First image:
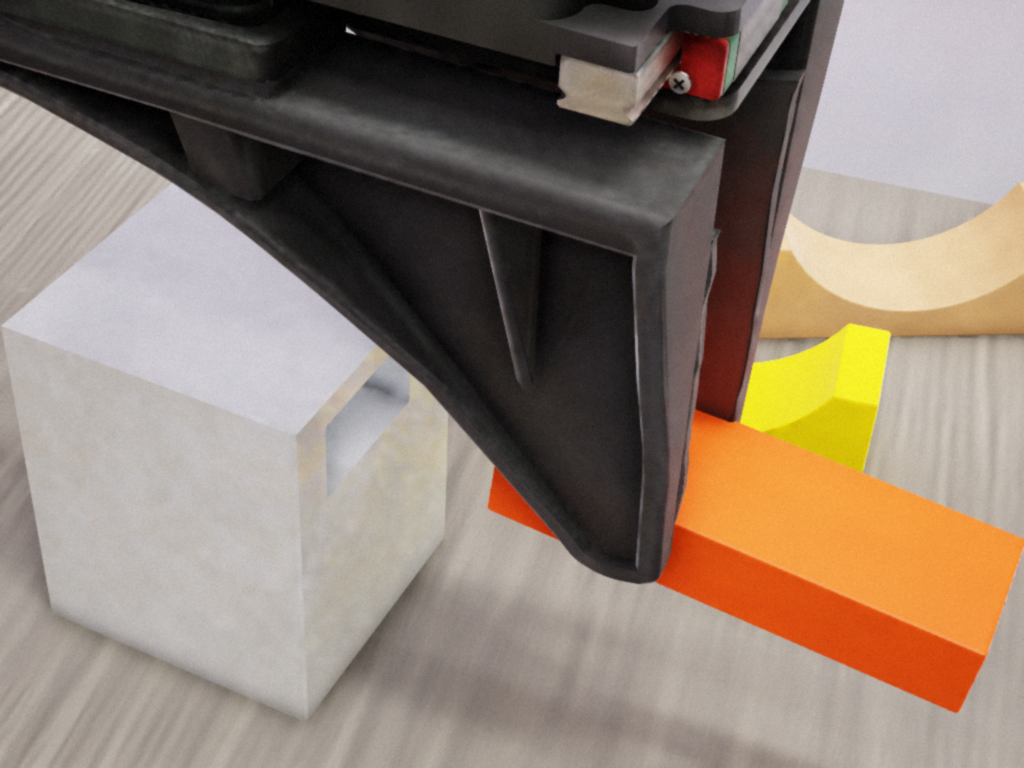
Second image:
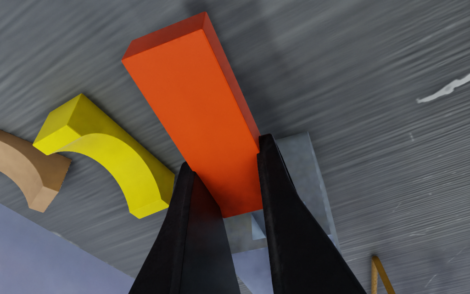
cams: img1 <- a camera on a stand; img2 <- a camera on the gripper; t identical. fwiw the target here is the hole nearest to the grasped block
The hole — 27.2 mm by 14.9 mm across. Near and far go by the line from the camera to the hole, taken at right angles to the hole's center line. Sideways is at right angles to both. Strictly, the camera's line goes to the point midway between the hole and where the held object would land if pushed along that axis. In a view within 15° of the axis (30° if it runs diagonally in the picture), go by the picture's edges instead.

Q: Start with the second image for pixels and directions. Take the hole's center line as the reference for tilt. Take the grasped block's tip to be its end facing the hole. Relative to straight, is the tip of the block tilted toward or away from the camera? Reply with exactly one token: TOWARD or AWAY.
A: TOWARD
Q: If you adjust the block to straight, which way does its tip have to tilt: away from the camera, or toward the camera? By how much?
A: Away from the camera, 5.4 degrees
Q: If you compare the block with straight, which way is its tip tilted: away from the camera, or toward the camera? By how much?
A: Toward the camera, 5.4 degrees
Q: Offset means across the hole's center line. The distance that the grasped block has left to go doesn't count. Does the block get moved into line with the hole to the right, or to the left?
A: right
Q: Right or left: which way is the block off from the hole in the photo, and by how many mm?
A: Left, 6.0 mm
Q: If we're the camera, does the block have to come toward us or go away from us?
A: away from us
